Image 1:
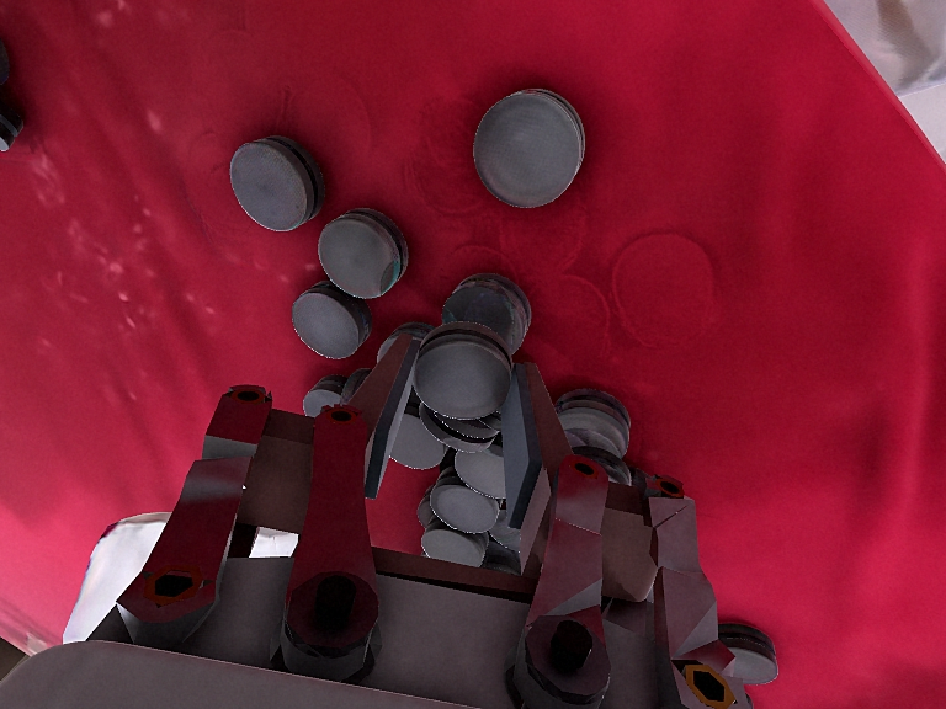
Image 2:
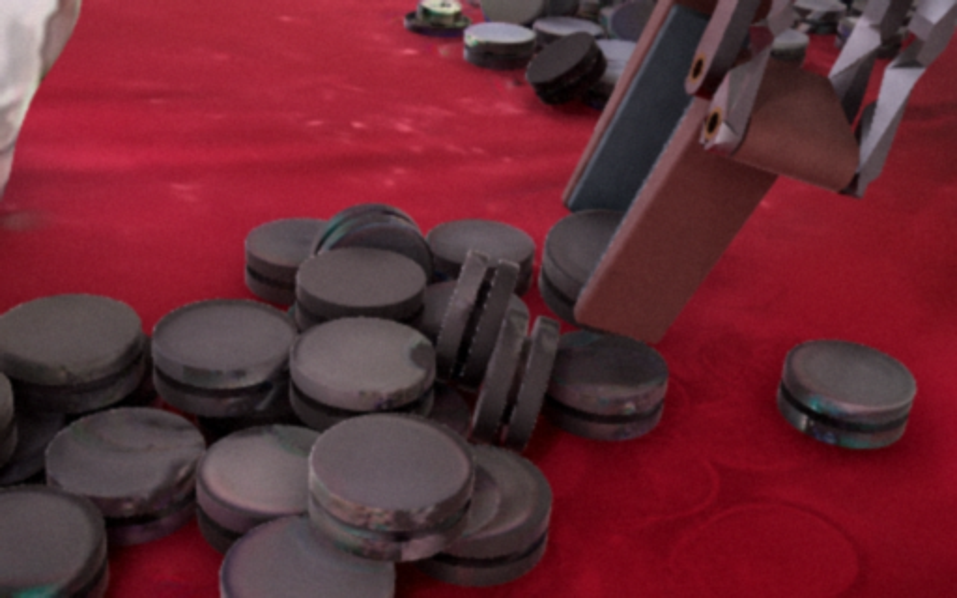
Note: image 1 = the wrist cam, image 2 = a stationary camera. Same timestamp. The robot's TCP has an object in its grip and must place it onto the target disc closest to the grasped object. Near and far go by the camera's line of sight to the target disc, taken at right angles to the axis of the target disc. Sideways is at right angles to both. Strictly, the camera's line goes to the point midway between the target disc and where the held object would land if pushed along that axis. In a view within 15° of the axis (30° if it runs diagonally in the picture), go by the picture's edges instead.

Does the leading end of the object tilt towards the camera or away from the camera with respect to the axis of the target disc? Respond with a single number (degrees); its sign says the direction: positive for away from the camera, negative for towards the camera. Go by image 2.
12

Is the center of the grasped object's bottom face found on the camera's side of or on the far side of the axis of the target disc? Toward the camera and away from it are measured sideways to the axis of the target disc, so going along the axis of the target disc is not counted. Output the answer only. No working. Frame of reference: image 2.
camera's side

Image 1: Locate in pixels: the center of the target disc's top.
[481, 326]

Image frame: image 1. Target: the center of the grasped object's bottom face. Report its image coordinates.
[465, 360]

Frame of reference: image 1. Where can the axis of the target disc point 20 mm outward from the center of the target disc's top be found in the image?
[465, 353]

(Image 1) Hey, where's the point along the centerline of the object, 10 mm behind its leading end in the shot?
[461, 378]

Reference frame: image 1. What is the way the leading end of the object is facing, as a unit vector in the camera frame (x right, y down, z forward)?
[0.10, -0.59, 0.80]

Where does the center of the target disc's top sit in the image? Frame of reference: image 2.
[603, 362]

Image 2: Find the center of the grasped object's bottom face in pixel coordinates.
[605, 291]

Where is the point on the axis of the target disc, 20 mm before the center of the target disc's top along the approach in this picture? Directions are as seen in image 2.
[613, 292]

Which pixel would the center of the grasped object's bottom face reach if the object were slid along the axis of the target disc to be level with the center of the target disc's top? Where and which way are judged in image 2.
[595, 362]

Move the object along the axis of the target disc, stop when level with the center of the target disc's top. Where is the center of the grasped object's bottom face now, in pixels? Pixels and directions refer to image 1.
[482, 331]

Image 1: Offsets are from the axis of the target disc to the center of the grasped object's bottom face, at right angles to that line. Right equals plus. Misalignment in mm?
1.1 mm

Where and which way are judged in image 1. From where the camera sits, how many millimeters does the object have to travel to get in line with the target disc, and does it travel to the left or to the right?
1.1 mm, to the left
